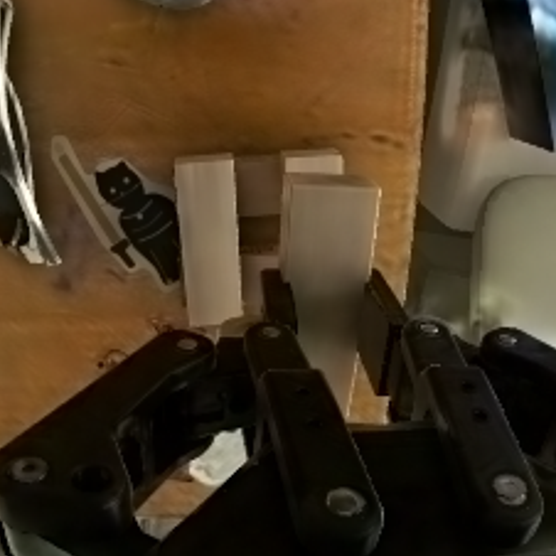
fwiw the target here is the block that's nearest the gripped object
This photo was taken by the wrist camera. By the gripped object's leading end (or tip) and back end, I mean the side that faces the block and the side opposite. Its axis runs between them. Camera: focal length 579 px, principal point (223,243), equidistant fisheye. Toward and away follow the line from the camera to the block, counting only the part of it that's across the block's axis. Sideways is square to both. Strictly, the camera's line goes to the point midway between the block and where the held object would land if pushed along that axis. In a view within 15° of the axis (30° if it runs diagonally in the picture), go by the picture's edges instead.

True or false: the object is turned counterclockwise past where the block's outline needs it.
False

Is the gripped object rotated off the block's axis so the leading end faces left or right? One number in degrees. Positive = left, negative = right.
-1

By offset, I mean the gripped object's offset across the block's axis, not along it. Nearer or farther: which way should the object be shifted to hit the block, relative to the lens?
Farther
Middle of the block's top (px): (314,241)
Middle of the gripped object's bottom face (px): (315,292)
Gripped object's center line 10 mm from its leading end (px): (320,307)
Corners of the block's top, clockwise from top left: (283,157), (343,154), (341,316), (287,320)
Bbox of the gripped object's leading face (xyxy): [267, 171, 368, 393]
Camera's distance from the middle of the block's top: 25.1 cm

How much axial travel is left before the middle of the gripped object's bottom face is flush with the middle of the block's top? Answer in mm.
Can't tell exactly from this far: probably 58 to 84 mm. A closer look would help.
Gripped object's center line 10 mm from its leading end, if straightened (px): (321,307)
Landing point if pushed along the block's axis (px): (285,217)
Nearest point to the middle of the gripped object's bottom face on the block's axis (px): (353,322)
